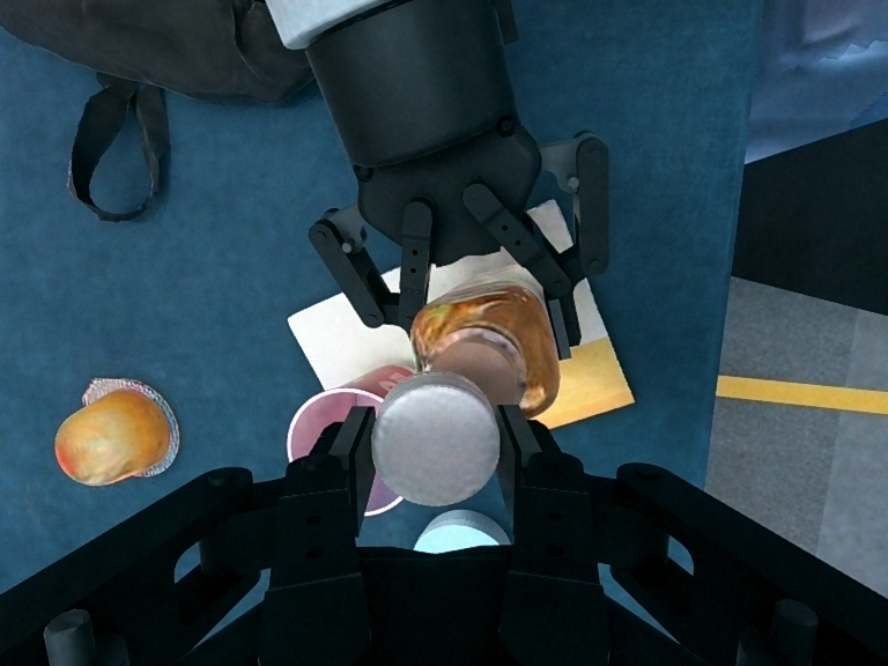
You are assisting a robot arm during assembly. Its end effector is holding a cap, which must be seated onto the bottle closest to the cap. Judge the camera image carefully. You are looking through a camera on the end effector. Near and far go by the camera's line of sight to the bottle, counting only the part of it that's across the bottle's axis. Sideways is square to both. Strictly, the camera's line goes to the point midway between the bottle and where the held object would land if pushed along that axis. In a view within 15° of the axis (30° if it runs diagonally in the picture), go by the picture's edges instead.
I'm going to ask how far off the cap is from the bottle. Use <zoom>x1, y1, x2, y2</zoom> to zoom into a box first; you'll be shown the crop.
<zoom>330, 300, 560, 530</zoom>
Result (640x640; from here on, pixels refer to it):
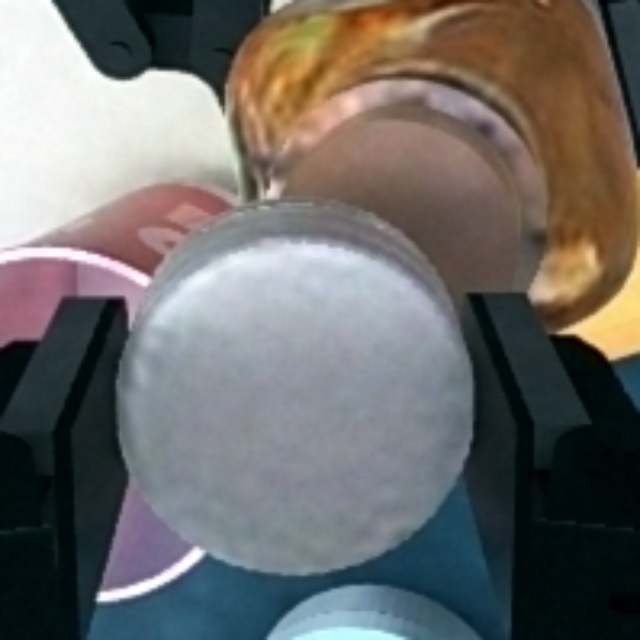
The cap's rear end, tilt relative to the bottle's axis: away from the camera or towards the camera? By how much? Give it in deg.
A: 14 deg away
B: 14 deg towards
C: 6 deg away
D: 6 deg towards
D
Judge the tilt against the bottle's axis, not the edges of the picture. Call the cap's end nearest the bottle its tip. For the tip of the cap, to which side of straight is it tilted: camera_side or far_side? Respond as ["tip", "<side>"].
["tip", "far_side"]
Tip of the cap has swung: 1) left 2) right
1
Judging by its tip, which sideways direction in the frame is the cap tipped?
Left
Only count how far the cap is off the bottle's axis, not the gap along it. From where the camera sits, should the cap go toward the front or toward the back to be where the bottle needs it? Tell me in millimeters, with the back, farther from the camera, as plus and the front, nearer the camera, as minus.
-11.4 mm
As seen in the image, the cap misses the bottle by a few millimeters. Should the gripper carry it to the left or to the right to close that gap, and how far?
To the right, 4.5 mm
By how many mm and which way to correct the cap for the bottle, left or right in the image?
4.5 mm right
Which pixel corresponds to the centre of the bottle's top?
(394, 243)
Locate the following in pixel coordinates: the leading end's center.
(295, 353)
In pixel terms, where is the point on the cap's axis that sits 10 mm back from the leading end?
(295, 387)
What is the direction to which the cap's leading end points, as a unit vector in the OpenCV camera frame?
[-0.02, -0.20, 0.98]
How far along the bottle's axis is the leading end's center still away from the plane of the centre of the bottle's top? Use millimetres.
17.8 mm
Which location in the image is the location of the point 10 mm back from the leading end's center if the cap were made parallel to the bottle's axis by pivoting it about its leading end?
(276, 387)
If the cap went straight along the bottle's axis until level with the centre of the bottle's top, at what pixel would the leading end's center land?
(325, 300)
